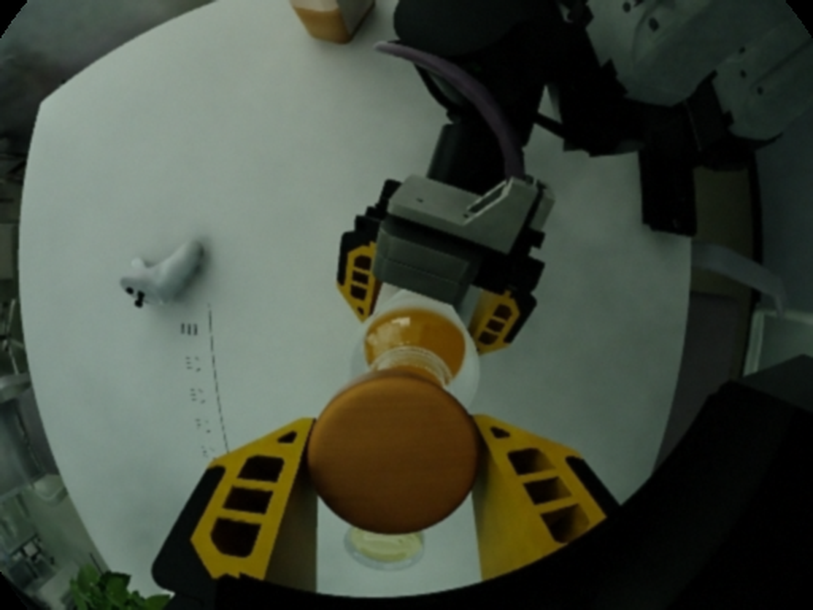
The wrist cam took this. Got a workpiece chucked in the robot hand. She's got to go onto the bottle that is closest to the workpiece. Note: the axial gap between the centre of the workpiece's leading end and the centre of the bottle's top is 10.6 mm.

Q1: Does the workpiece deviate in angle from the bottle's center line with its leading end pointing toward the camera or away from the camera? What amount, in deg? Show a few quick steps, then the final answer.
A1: Leading end at [390, 437]
20 mm back along its center line: [394, 456]
If it were straight, that would be at [383, 469]
The difference has a component of 13.1 px toward the camera
At about 2.72 px/mm, that's 13.1 / 2.72 = 4.8 mm
Its back end leans asin(4.8 / 20) = 14° that way, so its leading end points away from the camera
=> away, 14°
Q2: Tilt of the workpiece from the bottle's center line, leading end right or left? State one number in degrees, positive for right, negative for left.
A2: -7
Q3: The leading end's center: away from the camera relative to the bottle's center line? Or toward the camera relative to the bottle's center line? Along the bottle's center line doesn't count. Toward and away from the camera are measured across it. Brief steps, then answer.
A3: Leading end at [390, 437], bottle at [406, 404]
Gap along the axis ≈ 10.6 mm
Pushed straight on, it lands at [393, 424]
Its miss has a component of 21.9 px away from the camera
Scale that way ≈ 2.38 px/mm
Offset = 21.9 / 2.38 = 9.2 mm
=> away
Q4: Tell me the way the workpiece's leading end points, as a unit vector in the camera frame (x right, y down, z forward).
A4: [-0.10, 0.10, 0.99]
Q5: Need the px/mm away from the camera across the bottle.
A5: 2.5
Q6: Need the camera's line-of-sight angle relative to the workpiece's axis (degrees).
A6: 17°
